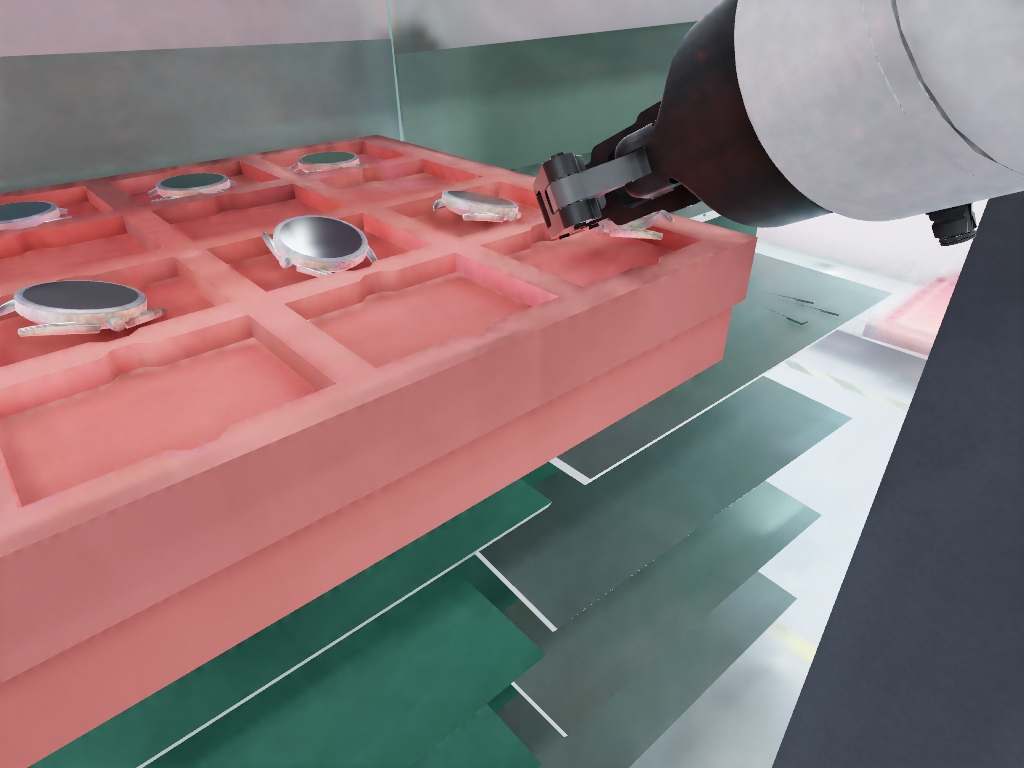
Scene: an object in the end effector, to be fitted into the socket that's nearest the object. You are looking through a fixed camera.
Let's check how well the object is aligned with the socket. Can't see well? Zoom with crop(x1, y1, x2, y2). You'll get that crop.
crop(380, 30, 770, 420)
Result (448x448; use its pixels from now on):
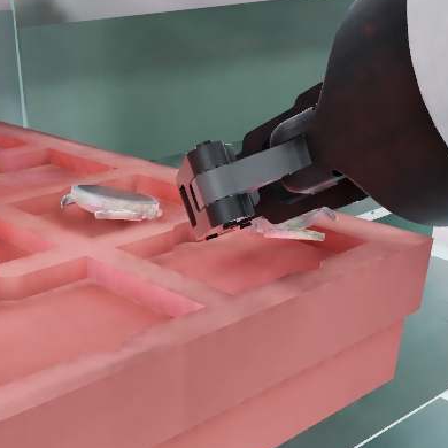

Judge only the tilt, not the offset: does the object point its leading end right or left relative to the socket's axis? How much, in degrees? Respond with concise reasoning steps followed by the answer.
Leading end at (267, 219)
10 mm back along its center line: (270, 198)
If it were straight, that would be at (268, 197)
The difference has a component of 1.3 px right
At about 2.28 px/mm, that's 1.3 / 2.28 = 0.6 mm
Its upper end leans asin(0.6 / 10) = 3° that way, so its leading end points left
Answer: Left, 3°

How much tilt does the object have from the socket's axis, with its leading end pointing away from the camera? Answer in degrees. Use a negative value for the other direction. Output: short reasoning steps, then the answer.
If it were straight, the object would be seen about 73° from end-on
It's seen about 67° from end-on
Its upper end leans 73 - 67 = 6° closer to the camera, so its leading end points farther from the camera
Answer: 6

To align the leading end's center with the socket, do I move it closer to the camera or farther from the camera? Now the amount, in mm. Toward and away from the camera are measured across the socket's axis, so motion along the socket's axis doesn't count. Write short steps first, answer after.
Leading end at (267, 219), socket at (243, 244)
Gap along the axis ≈ 9.5 mm
Pushed straight in, it lands at (265, 239)
Its miss has a component of 5.7 px farther from the camera
Scale that way ≈ 0.74 px/mm
Offset = 5.7 / 0.74 = 7.7 mm
Answer: Closer, 7.7 mm

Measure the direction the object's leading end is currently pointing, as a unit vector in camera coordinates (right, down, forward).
[-0.04, 0.79, 0.61]

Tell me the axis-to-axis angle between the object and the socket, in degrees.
6°
